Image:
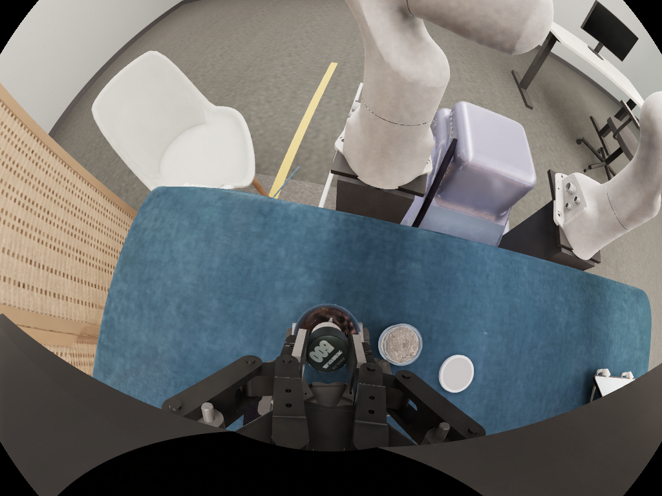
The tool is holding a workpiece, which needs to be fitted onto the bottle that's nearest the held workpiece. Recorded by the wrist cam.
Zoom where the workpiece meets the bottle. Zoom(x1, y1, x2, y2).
zoom(270, 280, 370, 380)
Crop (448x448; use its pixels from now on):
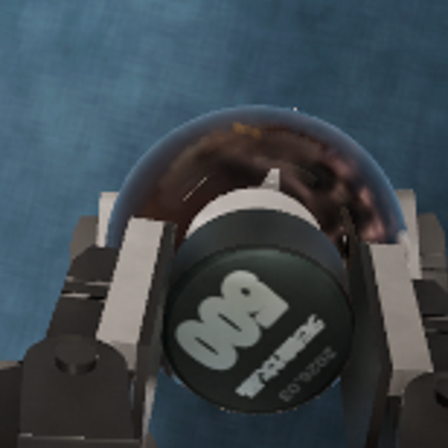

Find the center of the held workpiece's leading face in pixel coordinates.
(257, 290)

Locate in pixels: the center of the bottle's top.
(254, 260)

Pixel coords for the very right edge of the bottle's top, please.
(328, 260)

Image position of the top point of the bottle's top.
(254, 187)

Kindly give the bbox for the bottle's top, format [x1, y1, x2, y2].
[181, 188, 327, 332]

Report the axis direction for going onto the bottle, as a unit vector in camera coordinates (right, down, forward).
[-0.01, 0.32, 0.95]

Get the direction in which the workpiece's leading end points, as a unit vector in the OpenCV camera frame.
[-0.01, -0.08, 1.00]

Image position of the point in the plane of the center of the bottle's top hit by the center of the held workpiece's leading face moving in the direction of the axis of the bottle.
(258, 287)

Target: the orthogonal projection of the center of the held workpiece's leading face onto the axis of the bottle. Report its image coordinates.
(254, 261)

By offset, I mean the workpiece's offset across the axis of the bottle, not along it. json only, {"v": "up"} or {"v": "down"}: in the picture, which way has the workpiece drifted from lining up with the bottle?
{"v": "down"}

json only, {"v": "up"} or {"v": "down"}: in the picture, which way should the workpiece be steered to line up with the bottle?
{"v": "up"}

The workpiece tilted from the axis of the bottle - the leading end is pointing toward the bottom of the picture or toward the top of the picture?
Up

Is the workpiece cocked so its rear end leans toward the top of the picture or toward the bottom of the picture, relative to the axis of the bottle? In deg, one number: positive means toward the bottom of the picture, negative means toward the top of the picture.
23
